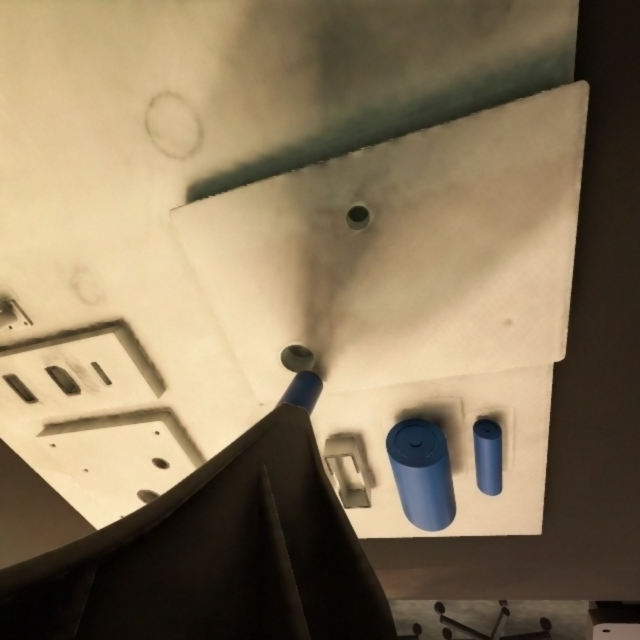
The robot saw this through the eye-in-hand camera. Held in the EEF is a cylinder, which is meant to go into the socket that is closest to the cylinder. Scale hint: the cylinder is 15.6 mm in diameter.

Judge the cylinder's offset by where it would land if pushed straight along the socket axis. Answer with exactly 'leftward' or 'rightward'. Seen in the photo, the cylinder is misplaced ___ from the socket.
rightward

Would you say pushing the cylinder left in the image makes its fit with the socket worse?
No

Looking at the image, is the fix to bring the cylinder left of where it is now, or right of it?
The fix is to bring it left.

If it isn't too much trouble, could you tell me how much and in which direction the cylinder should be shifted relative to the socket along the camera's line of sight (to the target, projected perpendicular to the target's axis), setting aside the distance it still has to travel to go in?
10.5 mm toward the camera

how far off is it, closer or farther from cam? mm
farther, 10.5 mm

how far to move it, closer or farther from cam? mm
closer, 10.5 mm

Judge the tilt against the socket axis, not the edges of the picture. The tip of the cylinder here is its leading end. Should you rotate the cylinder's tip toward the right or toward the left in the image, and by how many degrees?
Toward the left, 10.1°

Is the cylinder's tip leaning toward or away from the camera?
It's leaning away from the camera.

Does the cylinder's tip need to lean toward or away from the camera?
It needs to lean toward the camera.

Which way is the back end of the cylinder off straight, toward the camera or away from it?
Toward the camera, by 5.5°.
